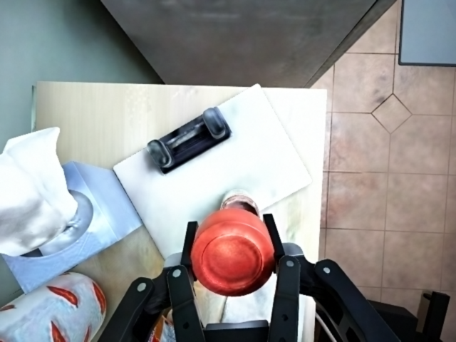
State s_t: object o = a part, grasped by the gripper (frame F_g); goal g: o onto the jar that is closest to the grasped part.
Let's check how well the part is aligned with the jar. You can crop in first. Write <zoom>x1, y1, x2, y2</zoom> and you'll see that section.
<zoom>170, 140, 330, 300</zoom>
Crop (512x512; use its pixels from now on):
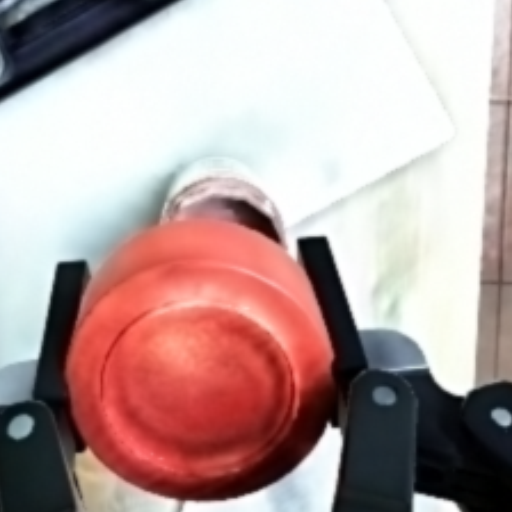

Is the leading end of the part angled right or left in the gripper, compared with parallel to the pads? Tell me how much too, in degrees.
Right, 0.7 deg

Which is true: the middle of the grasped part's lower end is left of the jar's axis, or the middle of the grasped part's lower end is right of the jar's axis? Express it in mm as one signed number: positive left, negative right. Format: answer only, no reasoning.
9

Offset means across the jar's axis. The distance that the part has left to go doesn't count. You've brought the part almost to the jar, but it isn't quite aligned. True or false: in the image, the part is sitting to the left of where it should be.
True

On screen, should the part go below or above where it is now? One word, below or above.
below

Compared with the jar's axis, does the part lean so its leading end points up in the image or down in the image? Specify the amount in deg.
Up, 9.6 deg

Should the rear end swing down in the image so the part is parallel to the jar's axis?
No

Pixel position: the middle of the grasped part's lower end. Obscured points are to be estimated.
(200, 333)

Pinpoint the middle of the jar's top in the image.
(223, 256)

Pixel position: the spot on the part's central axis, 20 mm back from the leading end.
(200, 389)

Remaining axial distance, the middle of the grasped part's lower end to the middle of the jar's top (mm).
Hard to tell at this size: roughly 83 to 109 mm. A closer look would settle it.

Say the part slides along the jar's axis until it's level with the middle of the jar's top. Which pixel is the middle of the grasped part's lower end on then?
(200, 232)
